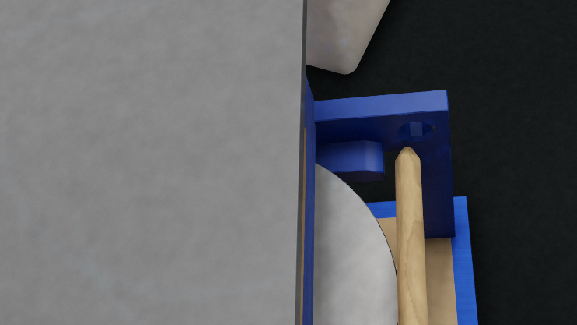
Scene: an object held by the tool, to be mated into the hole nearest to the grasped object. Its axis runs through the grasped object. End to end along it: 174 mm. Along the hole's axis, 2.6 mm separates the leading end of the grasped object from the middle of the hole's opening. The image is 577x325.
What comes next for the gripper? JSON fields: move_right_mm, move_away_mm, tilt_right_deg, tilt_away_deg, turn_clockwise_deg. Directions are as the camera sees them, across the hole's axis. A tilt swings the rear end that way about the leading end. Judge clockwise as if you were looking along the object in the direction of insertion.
{"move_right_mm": 3.1, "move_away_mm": -6.9, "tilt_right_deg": 1, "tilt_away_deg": 14, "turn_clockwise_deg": 0}
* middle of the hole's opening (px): (416, 131)
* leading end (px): (407, 150)
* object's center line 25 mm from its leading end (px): (409, 209)
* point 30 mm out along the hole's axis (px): (421, 217)
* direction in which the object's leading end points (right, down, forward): [0.05, -0.72, 0.69]
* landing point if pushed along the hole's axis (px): (407, 143)
